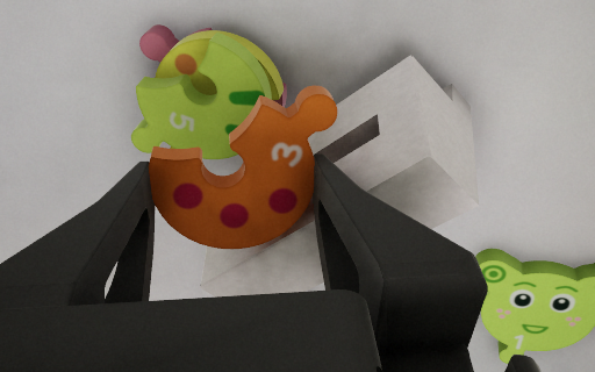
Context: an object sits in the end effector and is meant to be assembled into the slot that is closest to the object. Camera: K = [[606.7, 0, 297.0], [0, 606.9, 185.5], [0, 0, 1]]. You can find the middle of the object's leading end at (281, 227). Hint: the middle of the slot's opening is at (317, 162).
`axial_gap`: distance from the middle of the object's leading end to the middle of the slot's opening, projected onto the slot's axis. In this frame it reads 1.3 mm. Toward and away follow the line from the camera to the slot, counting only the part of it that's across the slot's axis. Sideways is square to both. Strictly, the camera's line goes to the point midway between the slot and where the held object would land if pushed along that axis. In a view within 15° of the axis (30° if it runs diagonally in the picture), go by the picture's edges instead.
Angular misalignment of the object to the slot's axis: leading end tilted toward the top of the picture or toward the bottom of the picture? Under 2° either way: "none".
down
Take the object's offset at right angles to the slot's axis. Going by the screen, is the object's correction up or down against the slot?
The correction is up on the screen.
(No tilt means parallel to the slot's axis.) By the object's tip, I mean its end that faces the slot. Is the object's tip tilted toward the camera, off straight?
Yes.
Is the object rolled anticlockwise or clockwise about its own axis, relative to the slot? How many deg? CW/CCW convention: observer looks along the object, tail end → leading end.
anticlockwise, 18°
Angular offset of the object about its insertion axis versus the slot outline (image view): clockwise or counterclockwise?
counterclockwise
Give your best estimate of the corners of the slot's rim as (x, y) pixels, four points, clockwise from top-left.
(263, 186), (377, 113), (379, 134), (261, 207)
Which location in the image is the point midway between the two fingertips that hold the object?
(233, 174)
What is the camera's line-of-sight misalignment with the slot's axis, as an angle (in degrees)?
59°
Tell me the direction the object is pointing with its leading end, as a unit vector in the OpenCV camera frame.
[0.58, 0.69, 0.43]
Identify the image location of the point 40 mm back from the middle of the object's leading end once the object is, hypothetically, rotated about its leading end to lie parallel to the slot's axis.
(185, 156)
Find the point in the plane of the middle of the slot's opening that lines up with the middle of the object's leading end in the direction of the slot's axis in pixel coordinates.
(284, 229)
